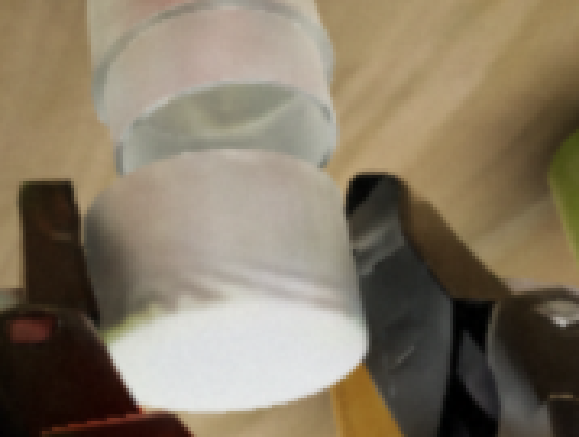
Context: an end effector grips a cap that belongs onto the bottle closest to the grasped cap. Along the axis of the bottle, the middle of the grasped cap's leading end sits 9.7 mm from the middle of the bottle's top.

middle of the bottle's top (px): [225, 153]
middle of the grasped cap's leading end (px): [211, 218]
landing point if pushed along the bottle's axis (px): [201, 157]
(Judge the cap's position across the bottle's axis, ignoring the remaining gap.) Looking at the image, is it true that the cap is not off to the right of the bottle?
Yes
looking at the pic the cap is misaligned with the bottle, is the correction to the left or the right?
to the right
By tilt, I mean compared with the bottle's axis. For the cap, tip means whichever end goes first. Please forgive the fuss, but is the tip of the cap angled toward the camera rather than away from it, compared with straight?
Yes
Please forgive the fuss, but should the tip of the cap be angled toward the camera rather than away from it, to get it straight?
No
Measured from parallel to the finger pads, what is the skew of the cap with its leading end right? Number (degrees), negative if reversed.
-1
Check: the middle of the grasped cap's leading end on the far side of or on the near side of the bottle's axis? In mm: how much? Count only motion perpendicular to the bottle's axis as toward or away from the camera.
0 mm
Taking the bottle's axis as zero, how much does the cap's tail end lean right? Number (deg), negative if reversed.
-1
